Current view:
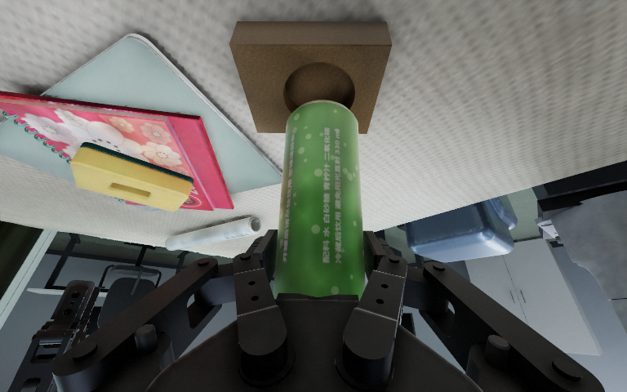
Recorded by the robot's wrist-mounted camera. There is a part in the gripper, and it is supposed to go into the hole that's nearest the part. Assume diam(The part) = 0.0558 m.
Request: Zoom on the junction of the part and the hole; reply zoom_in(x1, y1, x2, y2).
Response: zoom_in(220, 40, 540, 360)
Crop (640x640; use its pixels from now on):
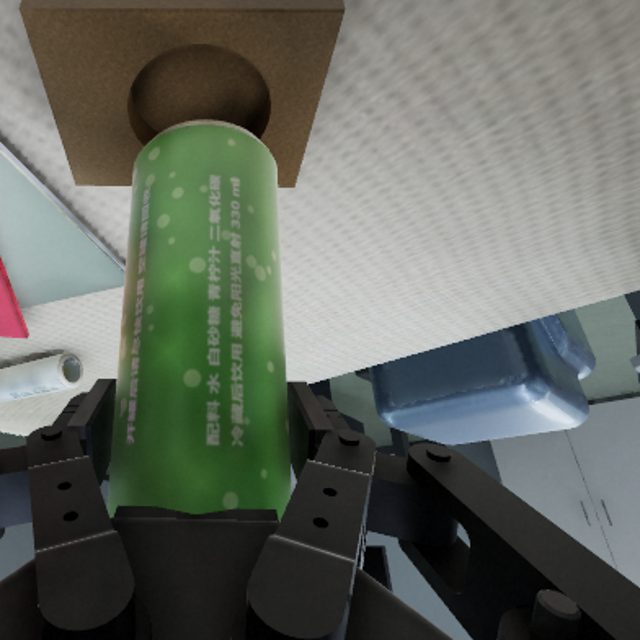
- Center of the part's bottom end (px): (204, 162)
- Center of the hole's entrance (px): (198, 114)
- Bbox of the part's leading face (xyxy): [142, 117, 267, 197]
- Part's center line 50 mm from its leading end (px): (203, 278)
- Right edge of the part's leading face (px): (267, 163)
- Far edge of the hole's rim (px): (198, 168)
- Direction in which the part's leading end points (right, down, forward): [0.03, -0.95, 0.33]
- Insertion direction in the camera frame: [0.02, -0.88, 0.47]
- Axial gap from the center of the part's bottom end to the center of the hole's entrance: 18.4 mm
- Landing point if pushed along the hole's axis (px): (205, 130)
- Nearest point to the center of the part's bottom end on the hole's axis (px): (198, 147)

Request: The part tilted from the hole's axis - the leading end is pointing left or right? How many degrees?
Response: Right, 1°

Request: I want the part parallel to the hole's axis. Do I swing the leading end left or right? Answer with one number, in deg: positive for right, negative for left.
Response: -1

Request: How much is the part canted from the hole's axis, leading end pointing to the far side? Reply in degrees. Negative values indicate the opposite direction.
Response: -9

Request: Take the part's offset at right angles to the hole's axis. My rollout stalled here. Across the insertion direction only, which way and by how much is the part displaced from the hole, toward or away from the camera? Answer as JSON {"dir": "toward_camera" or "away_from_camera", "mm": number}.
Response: {"dir": "away_from_camera", "mm": 7.7}

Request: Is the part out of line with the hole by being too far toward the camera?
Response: No
